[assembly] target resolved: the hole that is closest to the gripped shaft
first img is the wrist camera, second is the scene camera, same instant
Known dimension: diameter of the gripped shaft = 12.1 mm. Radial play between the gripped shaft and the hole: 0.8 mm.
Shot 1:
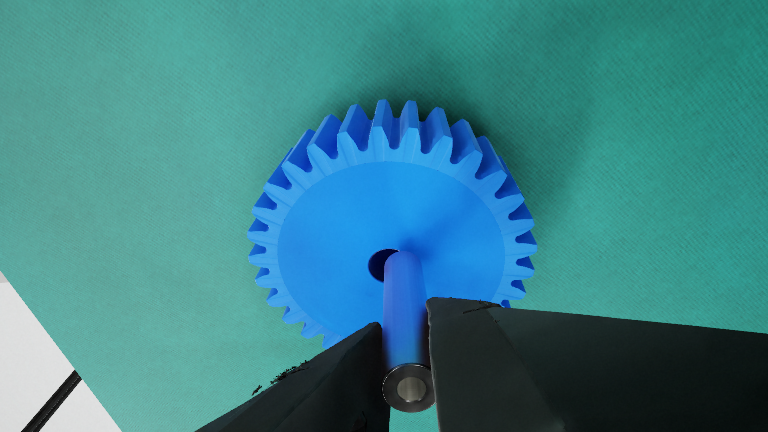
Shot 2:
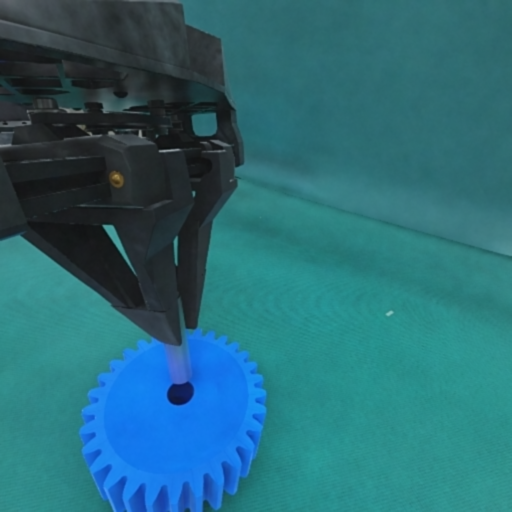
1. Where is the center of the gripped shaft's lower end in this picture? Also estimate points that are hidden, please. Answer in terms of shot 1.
(403, 267)
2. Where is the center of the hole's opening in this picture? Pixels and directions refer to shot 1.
(389, 266)
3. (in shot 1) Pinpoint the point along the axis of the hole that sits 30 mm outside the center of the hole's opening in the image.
(385, 333)
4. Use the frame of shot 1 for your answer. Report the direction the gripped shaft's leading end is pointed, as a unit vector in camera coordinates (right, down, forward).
[0.01, -0.32, 0.95]
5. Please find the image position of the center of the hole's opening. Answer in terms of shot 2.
(180, 392)
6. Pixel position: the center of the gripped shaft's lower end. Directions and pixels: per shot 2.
(181, 376)
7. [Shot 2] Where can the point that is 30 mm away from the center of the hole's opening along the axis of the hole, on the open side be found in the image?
(179, 357)
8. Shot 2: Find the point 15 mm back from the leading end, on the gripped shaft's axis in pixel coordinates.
(178, 355)
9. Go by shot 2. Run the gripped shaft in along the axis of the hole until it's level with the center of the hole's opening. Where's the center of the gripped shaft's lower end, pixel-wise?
(181, 382)
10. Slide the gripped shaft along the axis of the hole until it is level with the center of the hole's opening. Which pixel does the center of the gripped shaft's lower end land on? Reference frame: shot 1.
(403, 256)
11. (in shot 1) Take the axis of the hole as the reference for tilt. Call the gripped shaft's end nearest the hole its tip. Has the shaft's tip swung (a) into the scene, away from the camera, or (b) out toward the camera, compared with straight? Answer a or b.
a
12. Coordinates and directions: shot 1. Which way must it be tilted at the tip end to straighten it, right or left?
right
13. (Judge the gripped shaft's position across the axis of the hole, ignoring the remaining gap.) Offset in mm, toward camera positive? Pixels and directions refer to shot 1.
4 mm
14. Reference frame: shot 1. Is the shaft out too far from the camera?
No
